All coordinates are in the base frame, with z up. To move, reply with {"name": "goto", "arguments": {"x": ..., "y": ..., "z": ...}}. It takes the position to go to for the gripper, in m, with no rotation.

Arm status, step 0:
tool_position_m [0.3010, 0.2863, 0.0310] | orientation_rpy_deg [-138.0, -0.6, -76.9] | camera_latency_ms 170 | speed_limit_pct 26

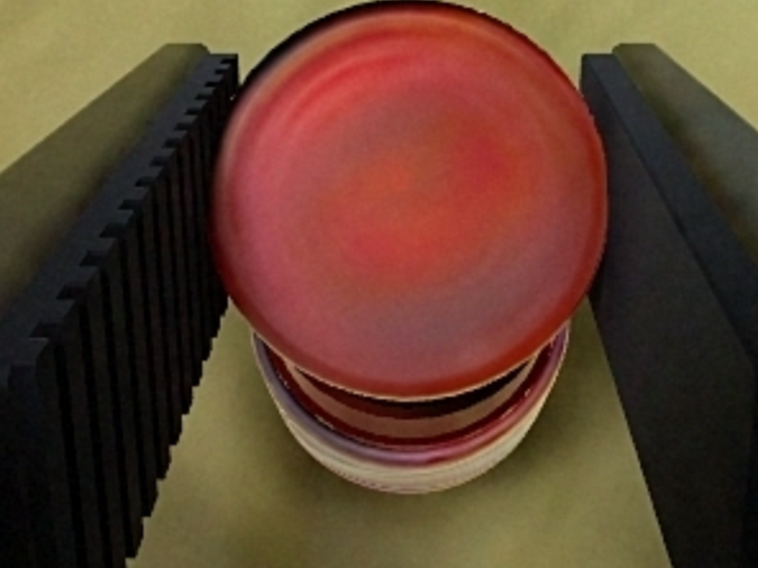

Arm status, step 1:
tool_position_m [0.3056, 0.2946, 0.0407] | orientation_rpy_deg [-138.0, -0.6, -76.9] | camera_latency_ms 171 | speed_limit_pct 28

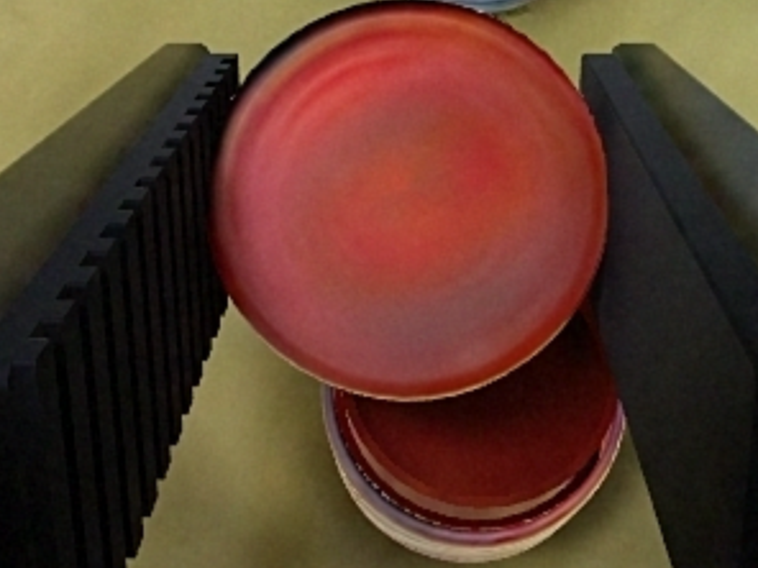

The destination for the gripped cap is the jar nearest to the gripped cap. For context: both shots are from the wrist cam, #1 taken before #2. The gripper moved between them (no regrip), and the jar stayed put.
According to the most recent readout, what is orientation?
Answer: [-138.0, -0.6, -76.9]
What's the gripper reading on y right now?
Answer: 0.2946
